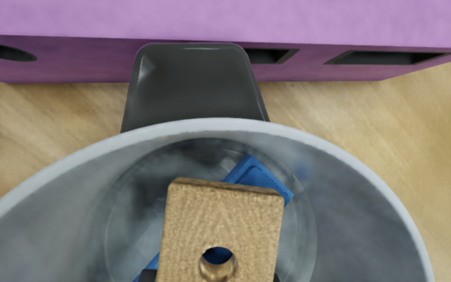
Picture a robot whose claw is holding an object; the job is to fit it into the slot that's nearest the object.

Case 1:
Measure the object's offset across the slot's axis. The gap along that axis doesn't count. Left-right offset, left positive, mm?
2.0 mm

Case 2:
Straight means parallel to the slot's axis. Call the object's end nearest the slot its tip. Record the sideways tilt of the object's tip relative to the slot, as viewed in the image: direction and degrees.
Right, 11°

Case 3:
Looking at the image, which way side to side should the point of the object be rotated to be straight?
Left

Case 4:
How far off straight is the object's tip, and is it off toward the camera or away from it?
3°, away from the camera
